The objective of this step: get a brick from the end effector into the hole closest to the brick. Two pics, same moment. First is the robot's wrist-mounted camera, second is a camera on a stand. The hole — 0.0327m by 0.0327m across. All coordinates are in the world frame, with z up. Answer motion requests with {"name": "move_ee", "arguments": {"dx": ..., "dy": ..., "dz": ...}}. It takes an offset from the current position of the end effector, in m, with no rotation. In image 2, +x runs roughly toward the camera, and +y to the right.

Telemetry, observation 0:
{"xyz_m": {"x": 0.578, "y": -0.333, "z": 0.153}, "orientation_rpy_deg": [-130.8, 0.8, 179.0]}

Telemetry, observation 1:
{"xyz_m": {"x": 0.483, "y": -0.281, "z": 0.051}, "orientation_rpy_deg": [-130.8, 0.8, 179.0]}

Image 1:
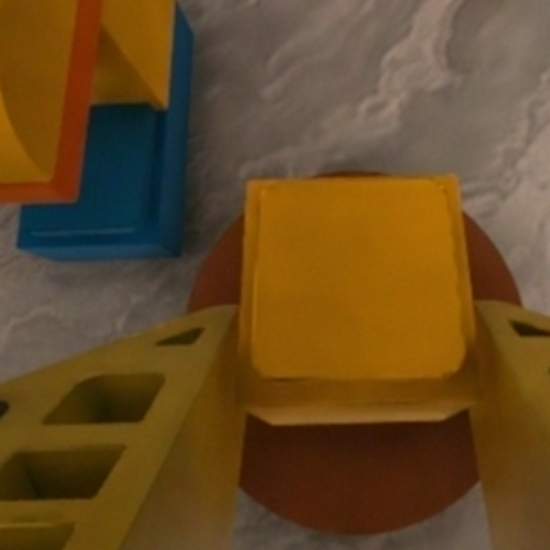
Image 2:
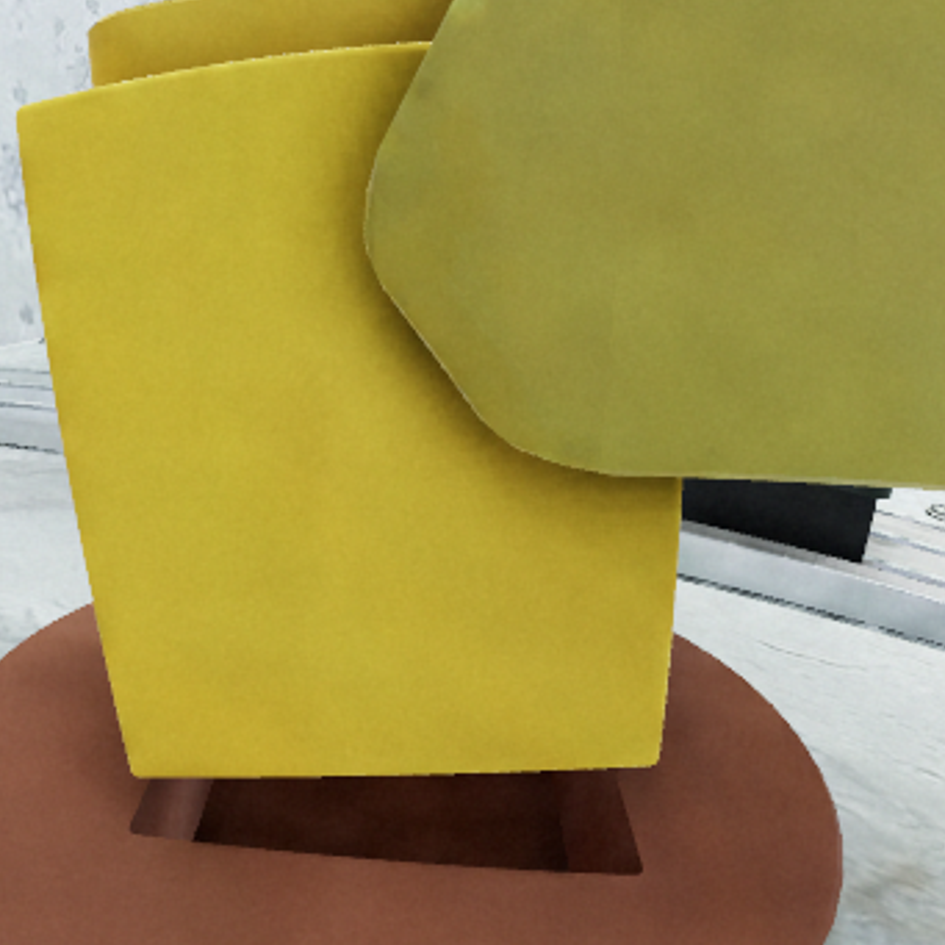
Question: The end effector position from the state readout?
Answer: {"x": 0.483, "y": -0.281, "z": 0.051}
